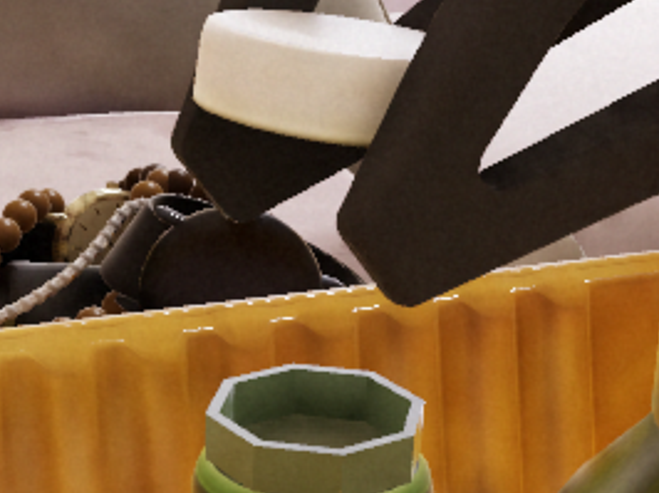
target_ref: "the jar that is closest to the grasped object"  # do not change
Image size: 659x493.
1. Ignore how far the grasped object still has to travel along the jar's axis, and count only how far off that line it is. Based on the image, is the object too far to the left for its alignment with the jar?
No
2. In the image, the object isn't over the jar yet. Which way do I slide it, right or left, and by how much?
Left, 0.7 mm
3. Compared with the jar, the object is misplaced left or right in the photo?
Right
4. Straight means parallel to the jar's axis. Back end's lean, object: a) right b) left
a
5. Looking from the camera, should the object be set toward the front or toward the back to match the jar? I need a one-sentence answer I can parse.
It should be set toward the front.
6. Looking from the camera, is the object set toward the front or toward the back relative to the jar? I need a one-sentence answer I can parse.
It is set toward the back.
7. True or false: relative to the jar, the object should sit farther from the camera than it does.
False
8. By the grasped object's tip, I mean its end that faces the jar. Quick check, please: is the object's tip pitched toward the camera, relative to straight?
Yes
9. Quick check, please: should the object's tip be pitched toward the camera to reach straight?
No
